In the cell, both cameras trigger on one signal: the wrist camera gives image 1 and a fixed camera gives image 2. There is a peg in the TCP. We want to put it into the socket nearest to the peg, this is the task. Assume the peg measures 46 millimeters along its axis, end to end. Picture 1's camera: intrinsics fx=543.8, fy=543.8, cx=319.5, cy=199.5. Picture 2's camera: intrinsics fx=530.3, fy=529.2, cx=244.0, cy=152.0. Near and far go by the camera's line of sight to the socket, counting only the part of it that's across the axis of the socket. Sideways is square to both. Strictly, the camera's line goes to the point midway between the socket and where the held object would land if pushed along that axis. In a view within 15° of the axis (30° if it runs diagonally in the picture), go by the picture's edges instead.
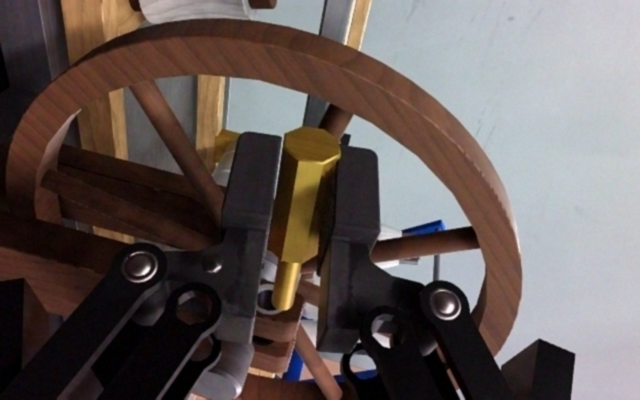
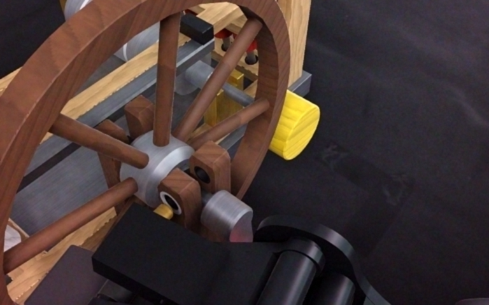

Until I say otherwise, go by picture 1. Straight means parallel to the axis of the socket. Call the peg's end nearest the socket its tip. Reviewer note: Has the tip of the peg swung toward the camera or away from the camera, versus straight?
The tip has swung 1.6° away from the camera.

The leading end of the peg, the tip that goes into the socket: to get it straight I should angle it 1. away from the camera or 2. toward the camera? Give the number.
2

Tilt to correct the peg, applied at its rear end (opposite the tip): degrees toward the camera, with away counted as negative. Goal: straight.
-1.6°

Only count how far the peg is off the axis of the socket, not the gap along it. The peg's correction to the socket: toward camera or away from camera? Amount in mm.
Away from camera, 3.3 mm.

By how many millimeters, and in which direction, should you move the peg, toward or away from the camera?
3.3 mm away from the camera

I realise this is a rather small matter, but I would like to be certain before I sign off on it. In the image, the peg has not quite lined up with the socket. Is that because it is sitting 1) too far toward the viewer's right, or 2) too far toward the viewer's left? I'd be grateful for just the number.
1
